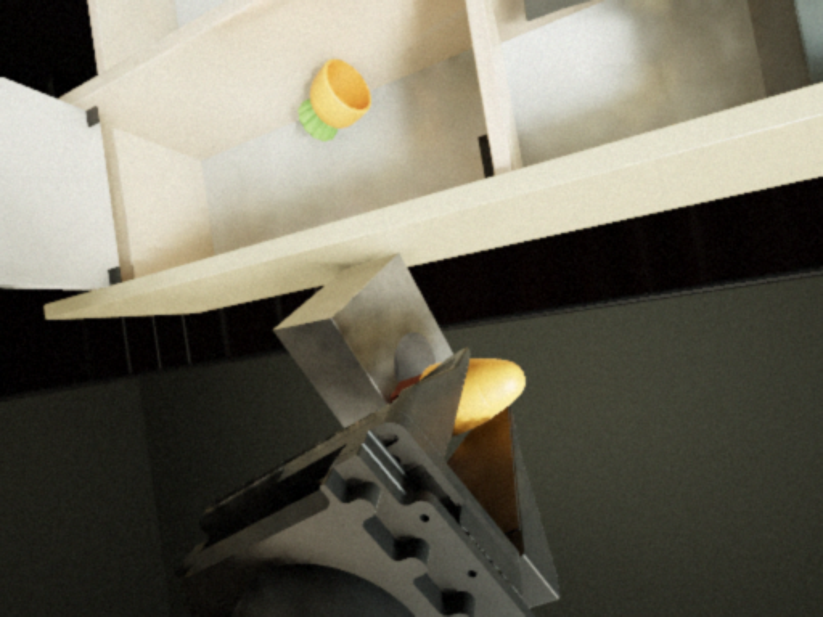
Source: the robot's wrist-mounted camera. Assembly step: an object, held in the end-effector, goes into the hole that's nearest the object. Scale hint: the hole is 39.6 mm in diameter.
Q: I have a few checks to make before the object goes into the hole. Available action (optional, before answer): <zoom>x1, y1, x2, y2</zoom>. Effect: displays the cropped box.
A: <zoom>320, 320, 610, 610</zoom>
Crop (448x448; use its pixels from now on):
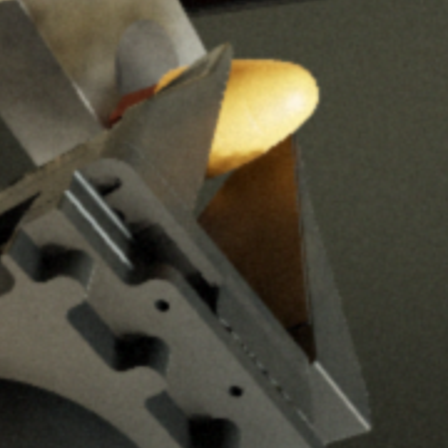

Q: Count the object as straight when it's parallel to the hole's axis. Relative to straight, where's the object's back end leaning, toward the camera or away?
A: It's leaning toward the camera.

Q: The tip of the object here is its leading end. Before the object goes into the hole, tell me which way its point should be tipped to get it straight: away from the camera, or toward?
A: Toward

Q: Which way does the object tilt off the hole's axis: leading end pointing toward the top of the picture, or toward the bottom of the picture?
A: Down

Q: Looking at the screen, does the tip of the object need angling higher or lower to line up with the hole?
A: Higher

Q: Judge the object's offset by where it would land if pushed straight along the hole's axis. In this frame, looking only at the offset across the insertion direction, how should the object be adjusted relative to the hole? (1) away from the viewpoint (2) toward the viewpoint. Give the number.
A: 1

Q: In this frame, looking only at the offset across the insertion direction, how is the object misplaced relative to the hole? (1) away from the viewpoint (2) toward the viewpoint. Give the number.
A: 2
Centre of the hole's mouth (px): [149, 69]
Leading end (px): [140, 138]
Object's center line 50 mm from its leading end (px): [256, 101]
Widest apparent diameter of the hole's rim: 102 px
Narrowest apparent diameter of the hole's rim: 64 px
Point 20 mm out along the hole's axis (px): [191, 66]
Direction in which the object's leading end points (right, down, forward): [-0.69, 0.38, 0.61]
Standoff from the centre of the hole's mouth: 10.3 mm
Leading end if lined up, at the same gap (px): [170, 67]
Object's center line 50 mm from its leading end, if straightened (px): [269, 140]
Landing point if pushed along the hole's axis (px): [118, 137]
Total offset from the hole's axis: 31.2 mm
